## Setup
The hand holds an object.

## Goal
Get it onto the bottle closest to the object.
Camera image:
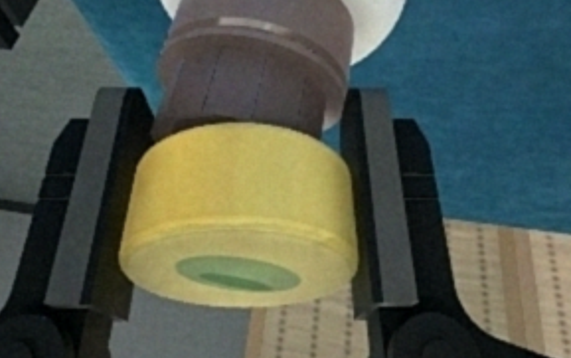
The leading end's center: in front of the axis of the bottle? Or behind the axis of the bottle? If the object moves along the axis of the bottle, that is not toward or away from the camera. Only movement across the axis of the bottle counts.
in front
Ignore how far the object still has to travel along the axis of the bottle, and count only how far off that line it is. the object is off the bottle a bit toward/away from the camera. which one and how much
toward, 3.6 mm
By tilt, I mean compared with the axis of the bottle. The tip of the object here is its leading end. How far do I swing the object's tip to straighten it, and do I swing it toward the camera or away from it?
7.9°, toward the camera
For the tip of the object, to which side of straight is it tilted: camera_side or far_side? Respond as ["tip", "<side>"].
["tip", "far_side"]
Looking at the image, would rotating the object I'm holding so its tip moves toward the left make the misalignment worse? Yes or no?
Yes
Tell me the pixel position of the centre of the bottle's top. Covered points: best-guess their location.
[233, 155]
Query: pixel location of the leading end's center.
[245, 178]
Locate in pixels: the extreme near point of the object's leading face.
[258, 119]
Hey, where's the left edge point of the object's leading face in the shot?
[137, 169]
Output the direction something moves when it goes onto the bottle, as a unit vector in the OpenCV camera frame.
[0.17, -0.81, 0.56]
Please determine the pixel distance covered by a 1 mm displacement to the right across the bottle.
5.0
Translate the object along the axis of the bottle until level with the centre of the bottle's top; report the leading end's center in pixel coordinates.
[251, 152]
